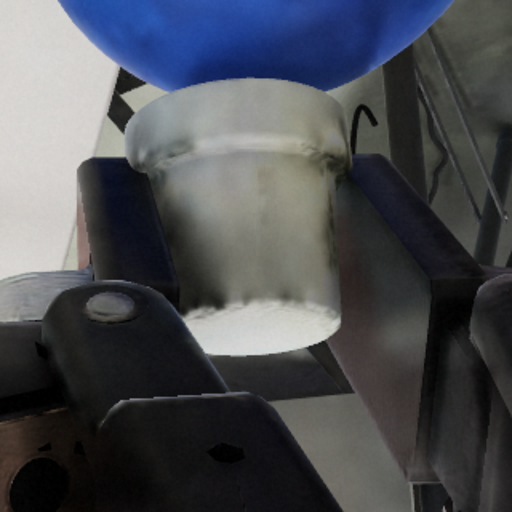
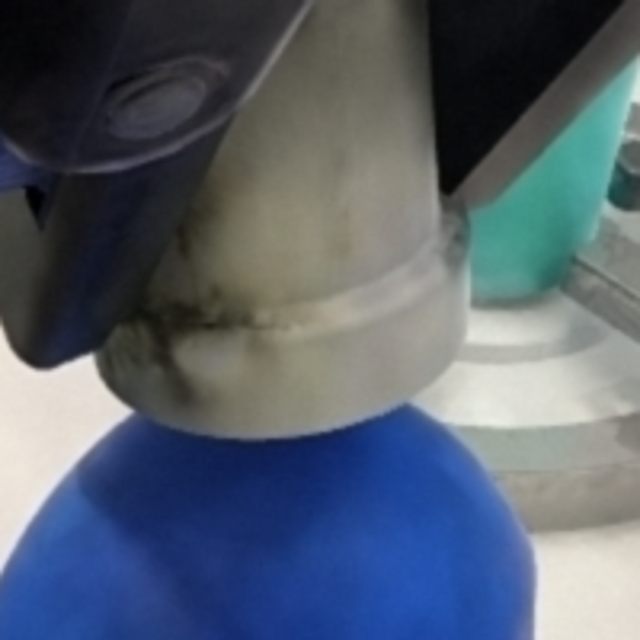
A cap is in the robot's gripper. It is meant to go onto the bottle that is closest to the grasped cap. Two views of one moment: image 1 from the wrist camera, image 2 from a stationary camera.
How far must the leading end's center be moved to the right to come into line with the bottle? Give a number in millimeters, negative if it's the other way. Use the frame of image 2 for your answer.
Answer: -2.1
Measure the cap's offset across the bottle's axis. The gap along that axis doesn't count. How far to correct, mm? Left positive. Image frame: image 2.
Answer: 2.1 mm
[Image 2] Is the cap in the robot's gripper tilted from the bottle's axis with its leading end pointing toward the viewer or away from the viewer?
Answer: Toward
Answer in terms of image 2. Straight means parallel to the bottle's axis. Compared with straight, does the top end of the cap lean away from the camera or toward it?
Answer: away
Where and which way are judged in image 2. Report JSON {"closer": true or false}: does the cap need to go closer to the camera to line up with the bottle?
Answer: {"closer": true}
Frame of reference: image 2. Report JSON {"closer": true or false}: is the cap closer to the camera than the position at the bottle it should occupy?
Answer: {"closer": false}
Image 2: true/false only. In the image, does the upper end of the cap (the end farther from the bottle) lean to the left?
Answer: true
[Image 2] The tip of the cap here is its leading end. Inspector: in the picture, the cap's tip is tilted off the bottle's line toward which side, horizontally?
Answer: Right
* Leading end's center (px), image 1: (233, 127)
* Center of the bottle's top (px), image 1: (281, 74)
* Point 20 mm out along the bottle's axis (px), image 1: (289, 230)
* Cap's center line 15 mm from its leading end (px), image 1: (243, 247)
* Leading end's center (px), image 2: (279, 334)
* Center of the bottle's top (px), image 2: (246, 448)
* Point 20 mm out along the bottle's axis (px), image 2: (247, 161)
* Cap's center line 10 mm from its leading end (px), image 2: (268, 190)
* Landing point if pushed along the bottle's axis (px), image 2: (278, 395)
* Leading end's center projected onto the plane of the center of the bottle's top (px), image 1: (232, 92)
